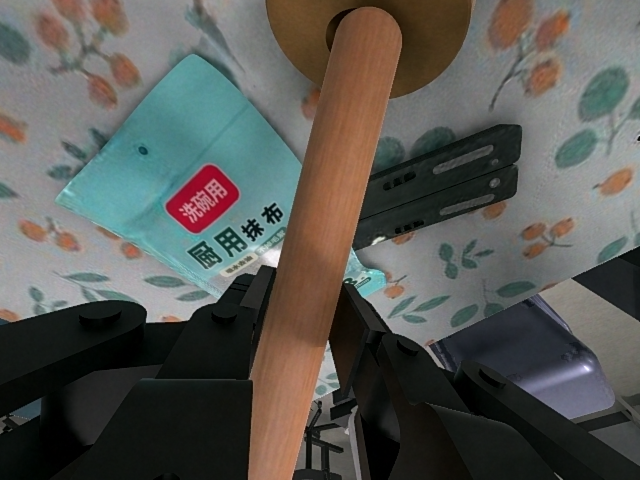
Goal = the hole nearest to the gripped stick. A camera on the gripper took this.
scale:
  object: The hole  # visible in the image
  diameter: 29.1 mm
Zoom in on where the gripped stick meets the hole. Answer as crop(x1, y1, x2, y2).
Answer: crop(190, 0, 510, 320)
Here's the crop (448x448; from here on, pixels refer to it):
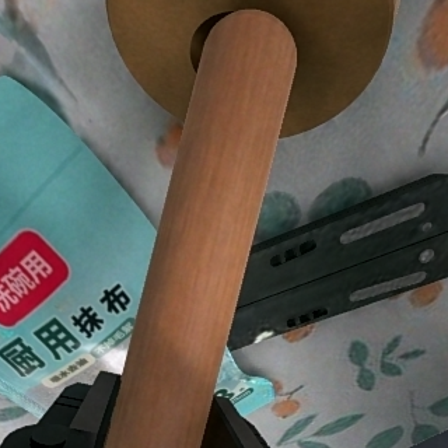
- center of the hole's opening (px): (237, 61)
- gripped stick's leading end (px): (250, 54)
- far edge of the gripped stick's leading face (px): (241, 90)
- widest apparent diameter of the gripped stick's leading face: 91 px
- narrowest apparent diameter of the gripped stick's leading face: 87 px
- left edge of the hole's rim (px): (189, 50)
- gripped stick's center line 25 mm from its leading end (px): (228, 143)
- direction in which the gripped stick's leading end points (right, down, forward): [0.24, -0.97, -0.04]
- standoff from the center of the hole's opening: 2.3 mm
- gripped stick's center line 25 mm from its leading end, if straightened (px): (228, 146)
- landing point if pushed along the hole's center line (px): (252, 45)

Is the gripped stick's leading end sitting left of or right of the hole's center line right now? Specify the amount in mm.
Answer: 3.3 mm right

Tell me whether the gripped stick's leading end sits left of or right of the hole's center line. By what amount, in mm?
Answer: 3.3 mm right

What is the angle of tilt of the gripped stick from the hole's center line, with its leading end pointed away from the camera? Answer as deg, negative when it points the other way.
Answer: 3

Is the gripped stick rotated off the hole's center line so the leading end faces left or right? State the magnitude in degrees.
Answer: 1° right

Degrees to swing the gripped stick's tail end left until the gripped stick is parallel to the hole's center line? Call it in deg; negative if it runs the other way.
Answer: -1

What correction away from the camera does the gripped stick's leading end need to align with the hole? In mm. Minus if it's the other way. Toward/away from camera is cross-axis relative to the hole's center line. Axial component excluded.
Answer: 6.4
